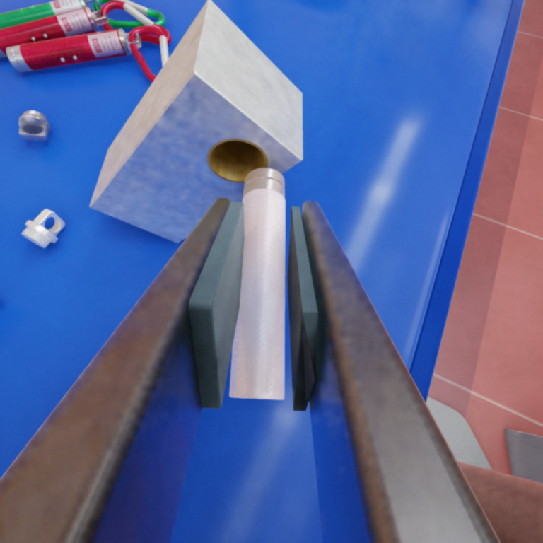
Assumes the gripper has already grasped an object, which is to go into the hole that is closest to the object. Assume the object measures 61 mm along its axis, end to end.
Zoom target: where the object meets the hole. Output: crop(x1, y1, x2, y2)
crop(170, 110, 400, 340)
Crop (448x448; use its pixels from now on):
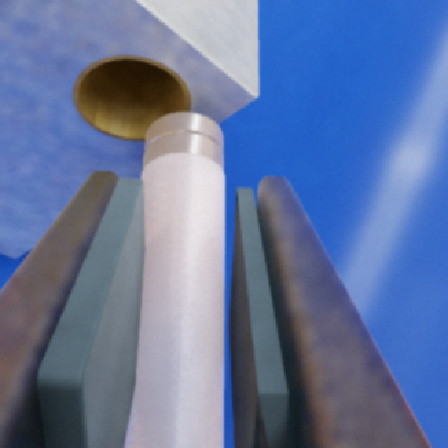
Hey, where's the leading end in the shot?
(184, 131)
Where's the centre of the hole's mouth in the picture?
(132, 102)
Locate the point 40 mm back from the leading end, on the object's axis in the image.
(168, 382)
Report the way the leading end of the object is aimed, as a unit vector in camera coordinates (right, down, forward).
[0.04, -0.92, 0.39]
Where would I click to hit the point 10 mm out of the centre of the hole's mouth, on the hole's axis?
(126, 155)
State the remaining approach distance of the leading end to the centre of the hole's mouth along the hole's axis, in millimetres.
2.7 mm
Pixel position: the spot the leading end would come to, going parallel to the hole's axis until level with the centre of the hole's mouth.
(185, 117)
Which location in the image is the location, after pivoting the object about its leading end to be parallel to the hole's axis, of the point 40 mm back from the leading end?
(171, 379)
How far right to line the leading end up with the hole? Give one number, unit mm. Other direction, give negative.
-8.4
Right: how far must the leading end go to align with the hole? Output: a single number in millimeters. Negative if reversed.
-8.4
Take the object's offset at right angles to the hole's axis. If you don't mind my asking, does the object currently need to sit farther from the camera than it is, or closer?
closer
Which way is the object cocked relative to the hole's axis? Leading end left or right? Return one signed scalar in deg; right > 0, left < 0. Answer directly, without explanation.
0
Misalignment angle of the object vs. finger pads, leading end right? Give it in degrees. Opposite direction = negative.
1
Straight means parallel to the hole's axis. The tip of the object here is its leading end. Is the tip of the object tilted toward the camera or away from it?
toward
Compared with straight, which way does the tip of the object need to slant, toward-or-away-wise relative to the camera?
Away from the camera
